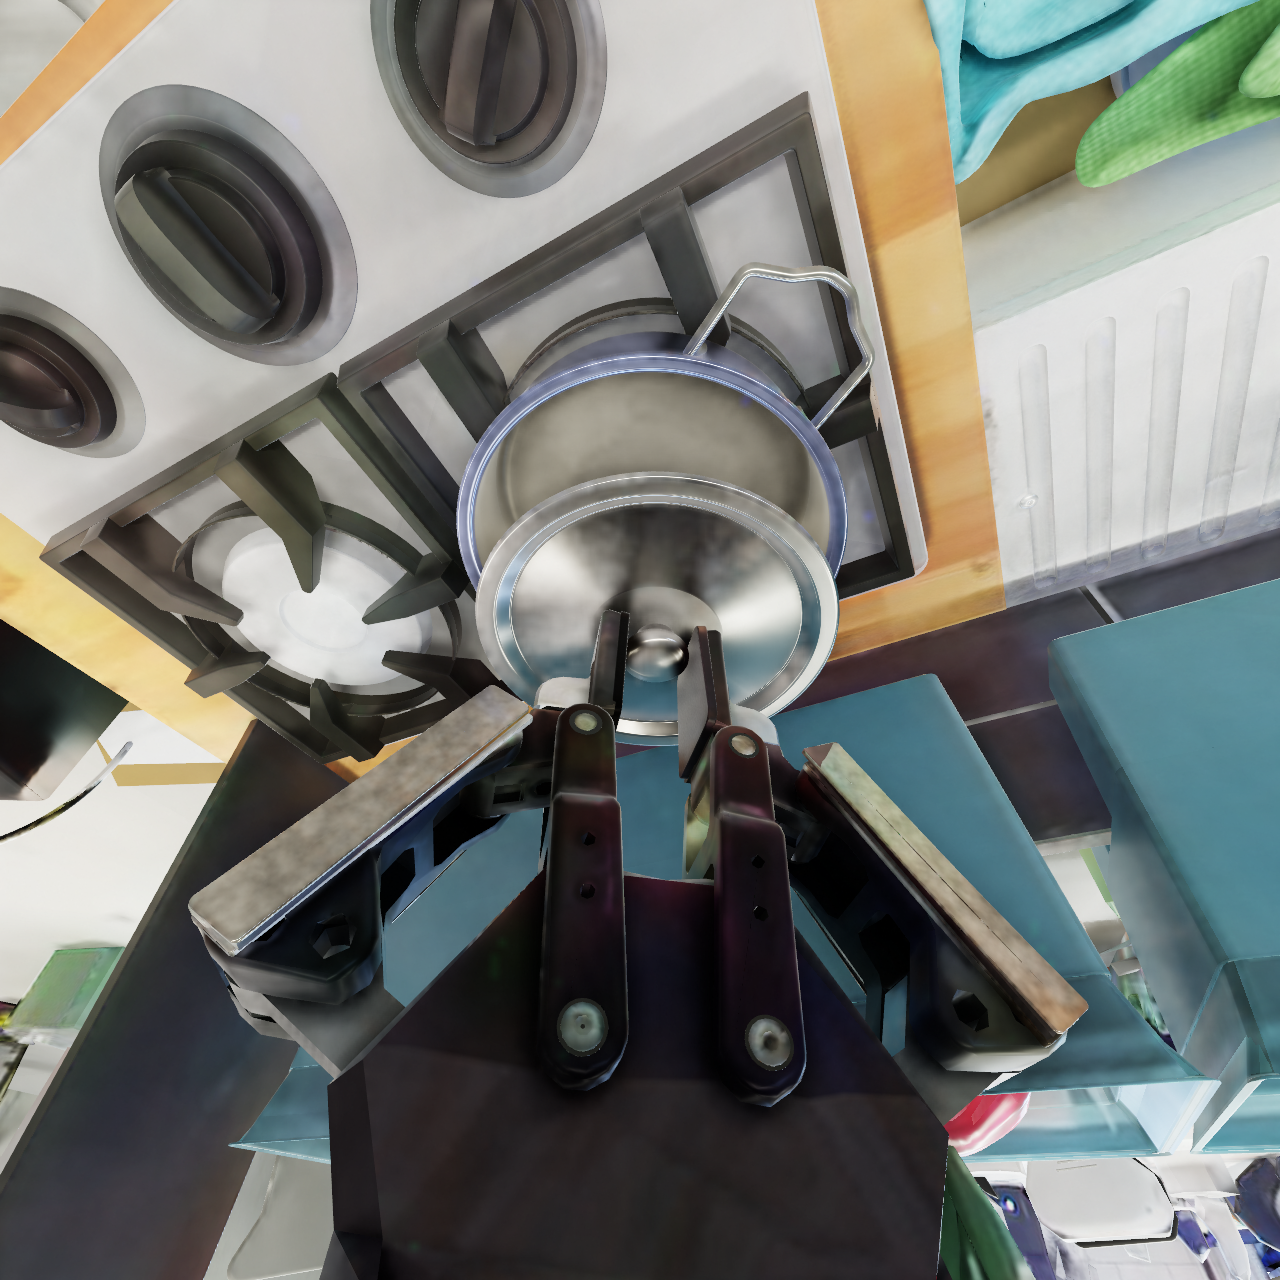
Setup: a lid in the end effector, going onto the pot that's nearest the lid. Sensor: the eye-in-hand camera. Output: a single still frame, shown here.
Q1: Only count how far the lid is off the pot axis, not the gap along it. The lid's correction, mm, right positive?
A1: -2.0 mm
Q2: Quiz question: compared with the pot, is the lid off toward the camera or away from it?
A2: Away from it
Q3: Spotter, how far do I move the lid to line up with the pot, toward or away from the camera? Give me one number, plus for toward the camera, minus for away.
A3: +23.9 mm
